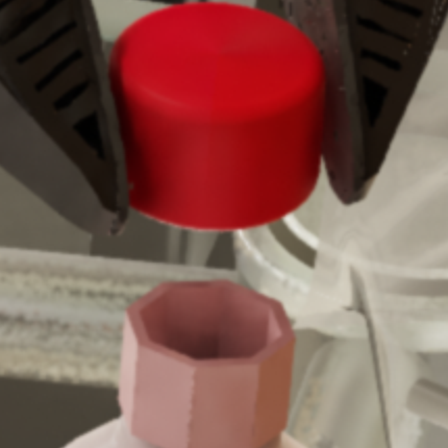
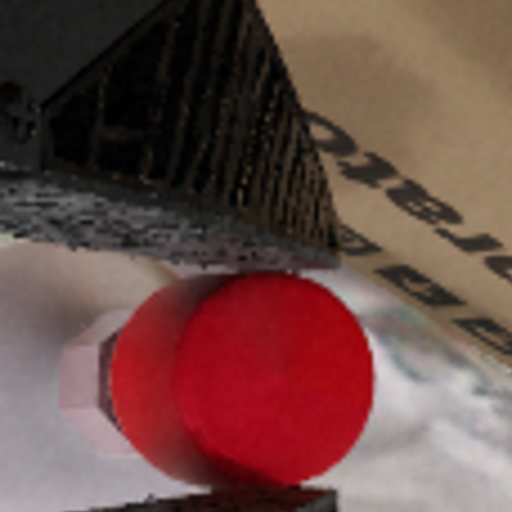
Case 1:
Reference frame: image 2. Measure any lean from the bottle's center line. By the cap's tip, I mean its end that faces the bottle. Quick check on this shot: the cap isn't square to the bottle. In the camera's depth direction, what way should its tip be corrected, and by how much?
Away from the camera, 3.7°
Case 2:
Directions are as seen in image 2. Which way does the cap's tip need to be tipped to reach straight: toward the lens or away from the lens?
Away from the lens, by 3.7°.
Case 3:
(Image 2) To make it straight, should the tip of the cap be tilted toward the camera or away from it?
The tip should be tilted 3.7° away from the camera.
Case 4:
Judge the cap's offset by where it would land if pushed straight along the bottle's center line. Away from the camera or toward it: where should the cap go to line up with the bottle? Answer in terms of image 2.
Away from it
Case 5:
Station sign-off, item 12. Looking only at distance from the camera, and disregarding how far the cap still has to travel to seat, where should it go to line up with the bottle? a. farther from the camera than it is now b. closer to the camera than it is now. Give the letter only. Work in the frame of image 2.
a
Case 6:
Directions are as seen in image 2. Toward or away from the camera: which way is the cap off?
Toward the camera
